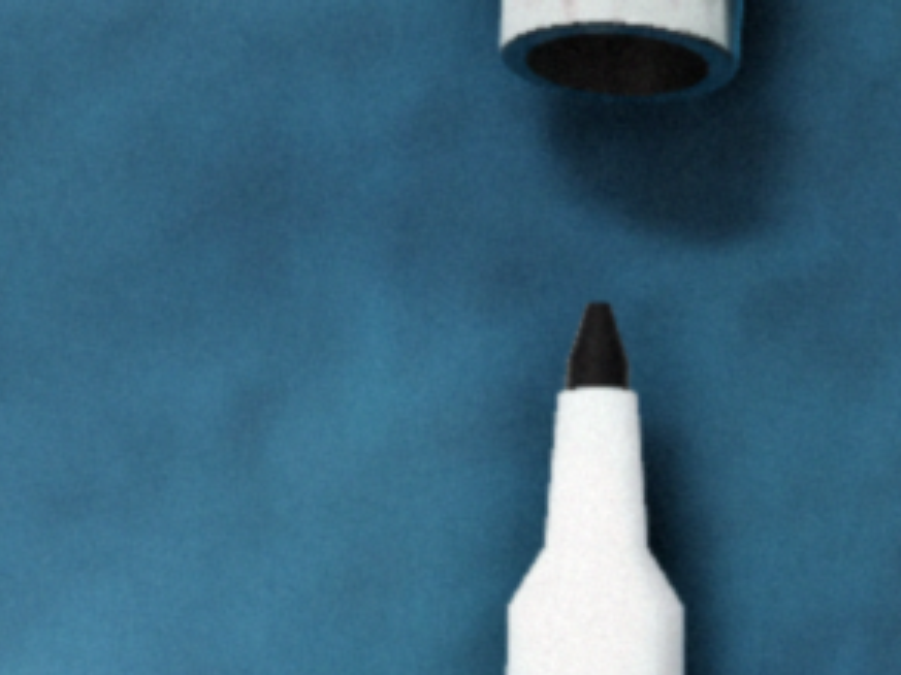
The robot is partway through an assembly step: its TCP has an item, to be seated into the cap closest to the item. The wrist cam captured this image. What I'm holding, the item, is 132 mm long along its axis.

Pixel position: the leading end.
(598, 304)
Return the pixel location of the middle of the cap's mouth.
(617, 65)
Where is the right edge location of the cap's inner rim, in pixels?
(710, 71)
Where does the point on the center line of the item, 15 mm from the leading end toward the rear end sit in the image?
(596, 531)
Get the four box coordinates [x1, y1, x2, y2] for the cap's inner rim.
[525, 32, 710, 95]
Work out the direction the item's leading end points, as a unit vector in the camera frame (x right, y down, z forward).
[0.01, -1.00, -0.03]
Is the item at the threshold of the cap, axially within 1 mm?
No
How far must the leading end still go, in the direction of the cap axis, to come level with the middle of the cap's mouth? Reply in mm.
16 mm
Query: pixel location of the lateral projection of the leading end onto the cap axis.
(599, 311)
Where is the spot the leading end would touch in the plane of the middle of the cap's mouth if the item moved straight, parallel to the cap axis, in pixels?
(616, 55)
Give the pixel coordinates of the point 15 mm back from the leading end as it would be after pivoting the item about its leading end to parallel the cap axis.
(581, 531)
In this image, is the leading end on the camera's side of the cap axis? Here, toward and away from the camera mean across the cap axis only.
Yes
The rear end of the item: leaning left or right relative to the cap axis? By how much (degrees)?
4 degrees right
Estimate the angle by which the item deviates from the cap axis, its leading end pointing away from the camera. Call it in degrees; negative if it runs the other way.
0
